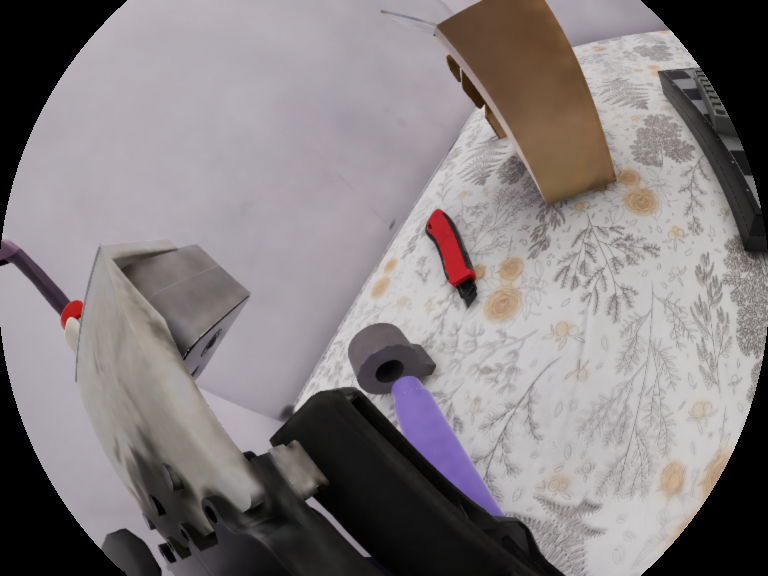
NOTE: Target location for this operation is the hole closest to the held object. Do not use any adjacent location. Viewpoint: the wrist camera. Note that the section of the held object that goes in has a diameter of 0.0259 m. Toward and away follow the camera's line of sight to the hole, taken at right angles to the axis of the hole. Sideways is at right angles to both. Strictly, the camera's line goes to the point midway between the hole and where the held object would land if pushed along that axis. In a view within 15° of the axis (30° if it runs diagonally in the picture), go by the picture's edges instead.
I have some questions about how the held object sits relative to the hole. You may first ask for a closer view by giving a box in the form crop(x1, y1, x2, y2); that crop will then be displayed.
crop(330, 350, 500, 520)
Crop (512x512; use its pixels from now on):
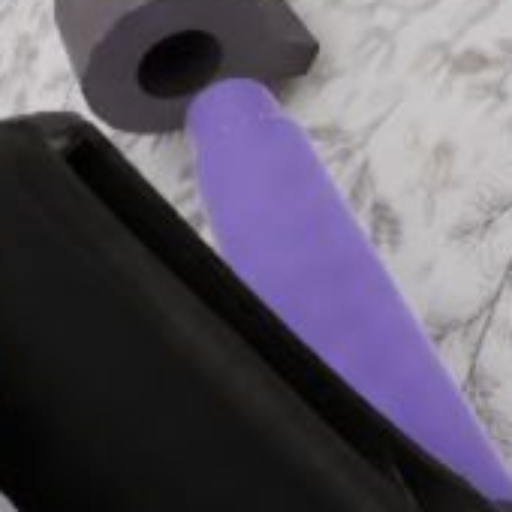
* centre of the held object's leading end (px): (229, 112)
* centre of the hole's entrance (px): (180, 65)
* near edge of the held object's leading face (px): (212, 82)
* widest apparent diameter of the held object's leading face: 92 px
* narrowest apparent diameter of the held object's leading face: 66 px
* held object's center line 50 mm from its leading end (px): (290, 246)
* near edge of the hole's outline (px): (164, 38)
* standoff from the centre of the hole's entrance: 24.5 mm
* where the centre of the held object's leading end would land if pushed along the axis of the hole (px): (195, 55)
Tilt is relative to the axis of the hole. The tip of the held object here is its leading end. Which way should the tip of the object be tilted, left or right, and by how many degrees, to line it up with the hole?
Left, 5 degrees
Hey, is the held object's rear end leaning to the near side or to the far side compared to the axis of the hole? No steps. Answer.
near side
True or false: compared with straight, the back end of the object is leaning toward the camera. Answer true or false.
true
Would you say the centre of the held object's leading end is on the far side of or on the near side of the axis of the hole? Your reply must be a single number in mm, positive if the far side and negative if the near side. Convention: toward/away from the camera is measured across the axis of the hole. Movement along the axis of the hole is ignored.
-0.7
